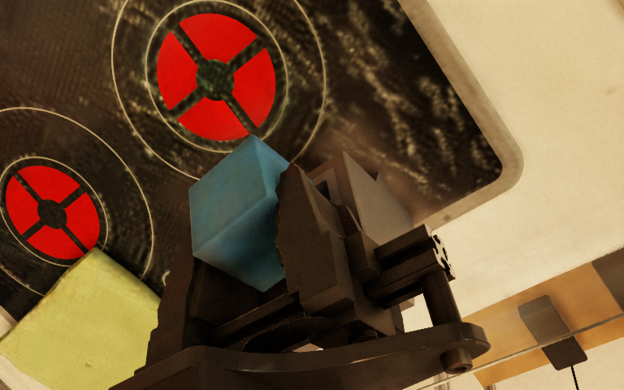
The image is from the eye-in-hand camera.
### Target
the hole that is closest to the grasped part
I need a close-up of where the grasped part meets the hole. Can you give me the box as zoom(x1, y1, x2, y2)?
zoom(180, 160, 410, 390)
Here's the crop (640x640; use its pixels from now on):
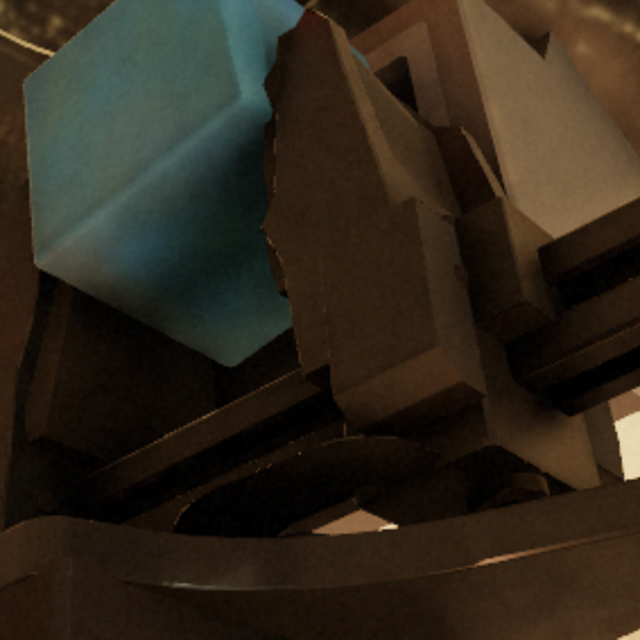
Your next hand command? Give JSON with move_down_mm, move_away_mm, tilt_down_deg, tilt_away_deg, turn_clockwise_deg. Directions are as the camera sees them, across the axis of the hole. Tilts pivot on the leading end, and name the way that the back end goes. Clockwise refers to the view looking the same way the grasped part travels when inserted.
{"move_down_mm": -0.6, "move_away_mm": 0.1, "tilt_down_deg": 0, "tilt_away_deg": 0, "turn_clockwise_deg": 8}
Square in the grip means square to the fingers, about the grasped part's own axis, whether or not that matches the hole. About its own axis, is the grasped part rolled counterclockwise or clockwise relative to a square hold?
counterclockwise
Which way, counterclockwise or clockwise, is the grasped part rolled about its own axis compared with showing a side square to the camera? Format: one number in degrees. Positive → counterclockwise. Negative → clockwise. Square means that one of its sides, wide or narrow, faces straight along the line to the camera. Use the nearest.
-29
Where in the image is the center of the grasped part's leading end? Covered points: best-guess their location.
(303, 209)
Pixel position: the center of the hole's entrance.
(318, 213)
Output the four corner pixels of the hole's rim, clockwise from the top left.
(211, 173), (406, 52), (450, 261), (224, 383)
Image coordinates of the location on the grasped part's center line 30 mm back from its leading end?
(123, 89)
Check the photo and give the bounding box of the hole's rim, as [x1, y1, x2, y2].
[211, 52, 450, 383]
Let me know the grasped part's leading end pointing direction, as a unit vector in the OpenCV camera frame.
[0.61, 0.48, 0.63]
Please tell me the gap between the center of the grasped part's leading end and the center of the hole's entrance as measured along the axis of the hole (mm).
2.3 mm
